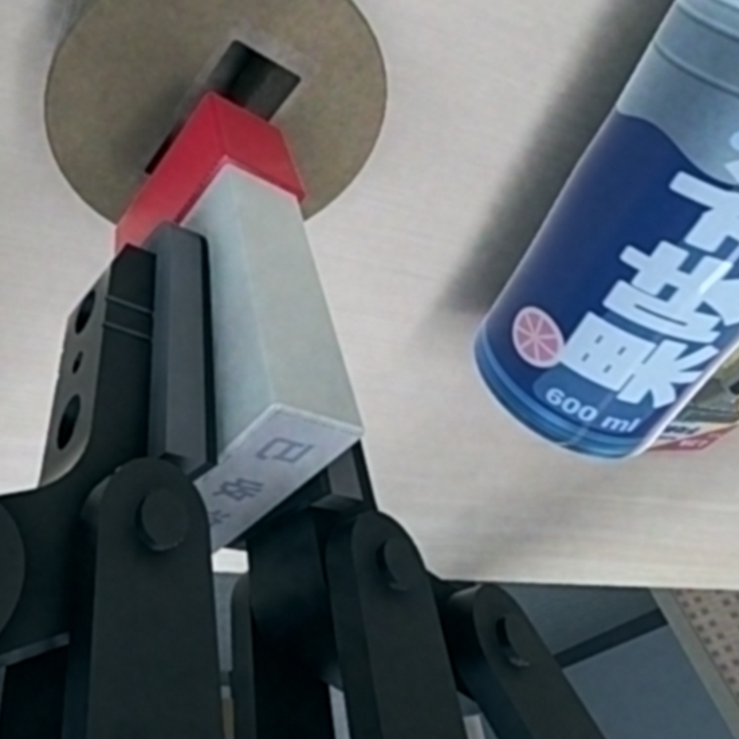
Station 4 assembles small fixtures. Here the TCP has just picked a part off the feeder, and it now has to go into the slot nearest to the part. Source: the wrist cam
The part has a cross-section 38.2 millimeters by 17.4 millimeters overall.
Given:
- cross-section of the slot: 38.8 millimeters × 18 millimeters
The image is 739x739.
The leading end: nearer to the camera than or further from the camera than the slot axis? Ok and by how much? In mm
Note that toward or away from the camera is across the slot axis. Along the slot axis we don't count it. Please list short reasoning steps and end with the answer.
Leading end at (194, 182), slot at (219, 127)
Gap along the axis ≈ 17.1 mm
Pushed straight in, it lands at (189, 136)
Its miss has a component of 4.8 px further from the camera
Scale that way ≈ 3.71 px/mm
Offset = 4.8 / 3.71 = 1.3 mm
So: 1.3 mm further
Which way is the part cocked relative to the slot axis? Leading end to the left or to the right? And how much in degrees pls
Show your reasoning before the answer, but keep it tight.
Leading end at (194, 182)
50 mm back along its center line: (224, 388)
If it were straight, that would be at (218, 397)
The difference has a component of 7.8 px to the right
At about 7.09 px/mm, that's 7.8 / 7.09 = 1.1 mm
Its rear end leans asin(1.1 / 50) = 1° that way, so its leading end points to the left
So: 1 degree left
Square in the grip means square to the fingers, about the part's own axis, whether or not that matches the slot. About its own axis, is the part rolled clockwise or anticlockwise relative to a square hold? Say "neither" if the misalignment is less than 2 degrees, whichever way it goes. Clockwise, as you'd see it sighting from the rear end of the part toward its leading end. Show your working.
Across its leading end, its midline runs from (157, 165) to (229, 198)
Square in the fingers, that would run from (157, 165) to (229, 198)
So it's rolled about 0°
So: neither
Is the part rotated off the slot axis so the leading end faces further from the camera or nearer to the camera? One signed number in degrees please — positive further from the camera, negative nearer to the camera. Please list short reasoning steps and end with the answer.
Leading end at (194, 182)
50 mm back along its center line: (224, 388)
If it were straight, that would be at (218, 397)
The difference has a component of 7.8 px nearer to the camera
At about 3.97 px/mm, that's 7.8 / 3.97 = 2.0 mm
Its rear end leans asin(2.0 / 50) = 2° that way, so its leading end points further from the camera
So: 2
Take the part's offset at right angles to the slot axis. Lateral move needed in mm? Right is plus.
7.0 mm
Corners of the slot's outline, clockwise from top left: (234, 38), (303, 78), (206, 200), (142, 171)
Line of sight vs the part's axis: 36 degrees
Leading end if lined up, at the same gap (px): (227, 172)
